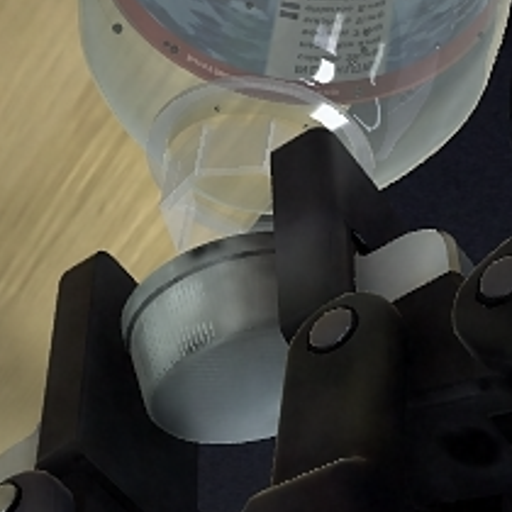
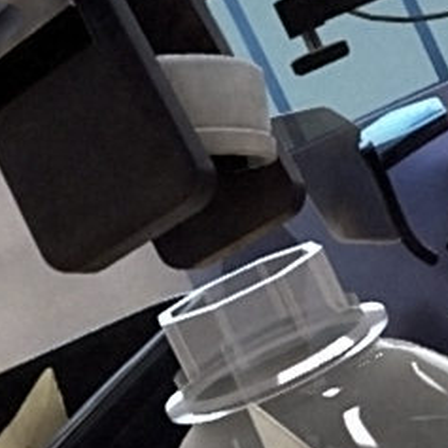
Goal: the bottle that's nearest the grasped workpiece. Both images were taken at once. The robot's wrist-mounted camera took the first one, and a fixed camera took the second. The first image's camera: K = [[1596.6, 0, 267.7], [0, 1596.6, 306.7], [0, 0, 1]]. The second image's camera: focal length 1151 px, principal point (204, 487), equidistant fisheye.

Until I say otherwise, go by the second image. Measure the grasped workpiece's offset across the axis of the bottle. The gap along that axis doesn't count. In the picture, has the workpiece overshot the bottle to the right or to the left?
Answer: It has overshot to the left.

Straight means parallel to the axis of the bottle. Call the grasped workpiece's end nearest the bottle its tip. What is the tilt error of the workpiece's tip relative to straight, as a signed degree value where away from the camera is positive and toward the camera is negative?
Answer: -8°

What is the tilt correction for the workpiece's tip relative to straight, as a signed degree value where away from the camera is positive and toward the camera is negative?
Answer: +8°

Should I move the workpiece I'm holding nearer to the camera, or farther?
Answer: I should move it nearer.

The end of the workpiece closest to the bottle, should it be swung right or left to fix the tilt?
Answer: It should be swung right.

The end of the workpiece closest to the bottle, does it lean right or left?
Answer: It leans left.
